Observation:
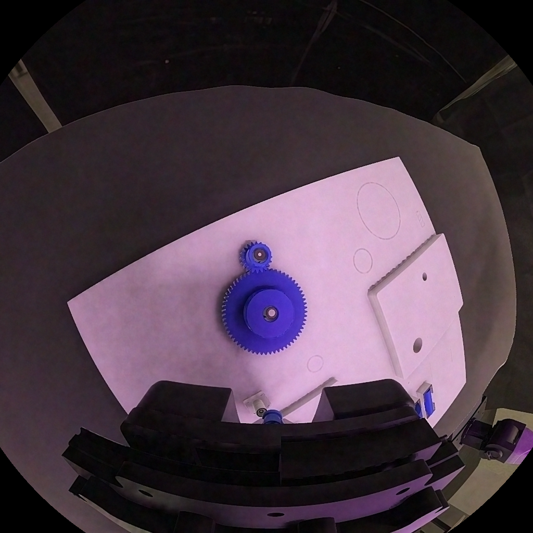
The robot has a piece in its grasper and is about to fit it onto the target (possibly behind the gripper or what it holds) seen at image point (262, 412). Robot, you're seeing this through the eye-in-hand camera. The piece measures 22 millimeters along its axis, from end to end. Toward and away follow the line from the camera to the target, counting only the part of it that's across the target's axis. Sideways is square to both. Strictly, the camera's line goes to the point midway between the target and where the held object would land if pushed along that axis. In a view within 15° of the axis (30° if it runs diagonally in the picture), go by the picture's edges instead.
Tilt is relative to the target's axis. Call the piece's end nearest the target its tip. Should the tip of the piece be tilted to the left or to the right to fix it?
The tip should be tilted to the left.

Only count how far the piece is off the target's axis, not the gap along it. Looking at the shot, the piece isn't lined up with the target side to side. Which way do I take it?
Left

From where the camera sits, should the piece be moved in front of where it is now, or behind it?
in front
